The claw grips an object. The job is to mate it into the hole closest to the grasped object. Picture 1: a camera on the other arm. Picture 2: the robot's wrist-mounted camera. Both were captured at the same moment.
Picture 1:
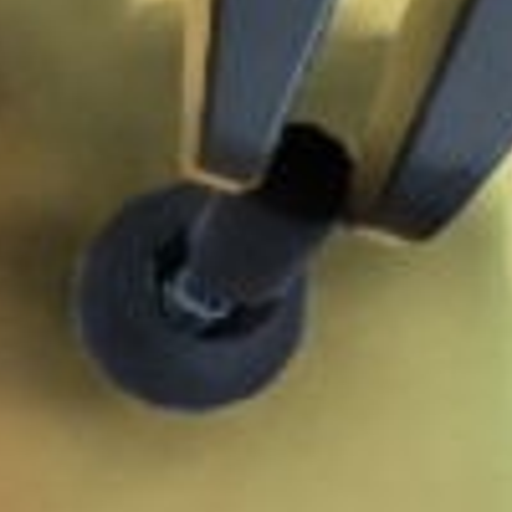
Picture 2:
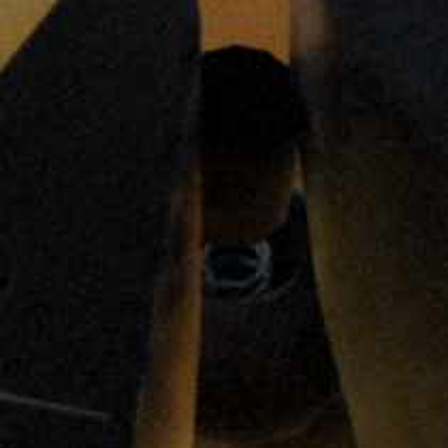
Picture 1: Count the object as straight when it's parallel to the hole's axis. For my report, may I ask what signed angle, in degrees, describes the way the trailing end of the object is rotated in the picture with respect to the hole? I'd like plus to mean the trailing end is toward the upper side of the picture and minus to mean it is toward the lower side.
+12°
